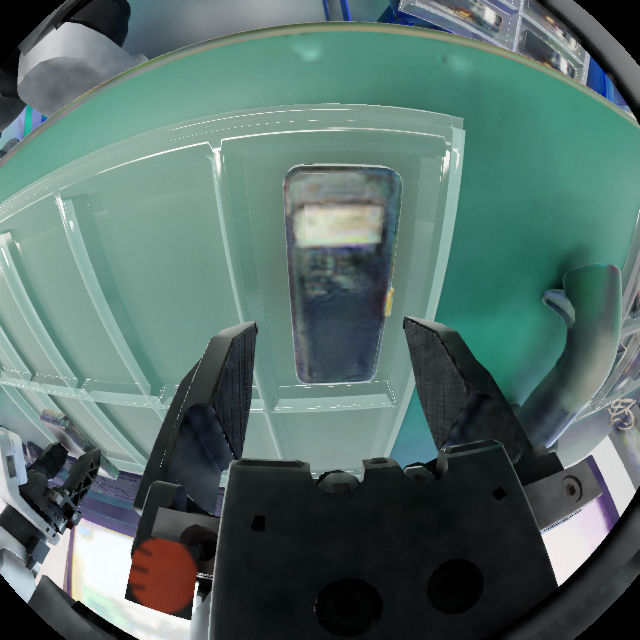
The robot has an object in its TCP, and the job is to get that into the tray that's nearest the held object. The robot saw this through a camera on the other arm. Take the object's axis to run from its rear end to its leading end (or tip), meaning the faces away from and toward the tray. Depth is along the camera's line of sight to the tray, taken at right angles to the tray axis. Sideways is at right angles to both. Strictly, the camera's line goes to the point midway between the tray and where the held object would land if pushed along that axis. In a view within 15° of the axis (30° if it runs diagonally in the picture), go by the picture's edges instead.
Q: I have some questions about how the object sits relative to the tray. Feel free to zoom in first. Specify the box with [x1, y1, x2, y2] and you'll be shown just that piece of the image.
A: [10, 310, 220, 520]
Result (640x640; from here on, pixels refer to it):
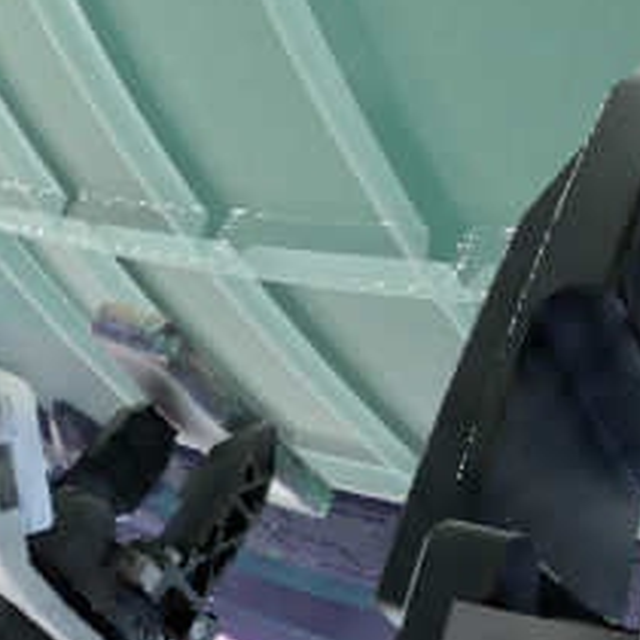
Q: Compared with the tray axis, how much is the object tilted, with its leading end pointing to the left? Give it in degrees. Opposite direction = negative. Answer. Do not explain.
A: -1
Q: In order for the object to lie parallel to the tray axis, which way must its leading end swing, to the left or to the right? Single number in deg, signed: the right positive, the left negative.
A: -1
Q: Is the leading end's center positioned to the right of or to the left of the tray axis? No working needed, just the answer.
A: Left
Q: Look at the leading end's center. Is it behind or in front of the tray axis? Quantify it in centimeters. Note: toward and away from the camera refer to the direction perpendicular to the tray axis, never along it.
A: Hard to tell from this view: probably between 0.2 cm in front and 1.6 cm behind. I'd look again from closer, or from another side.
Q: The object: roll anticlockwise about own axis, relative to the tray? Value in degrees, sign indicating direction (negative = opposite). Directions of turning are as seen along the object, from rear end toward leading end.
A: -2
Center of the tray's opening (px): [249, 392]
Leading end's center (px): [223, 403]
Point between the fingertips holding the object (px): [224, 408]
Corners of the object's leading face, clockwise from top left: [101, 294], [174, 315], [338, 489], [262, 466]
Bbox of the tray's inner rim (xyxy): [67, 246, 427, 502]
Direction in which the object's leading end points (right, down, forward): [-0.02, -0.58, 0.81]
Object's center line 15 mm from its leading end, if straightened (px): [208, 437]
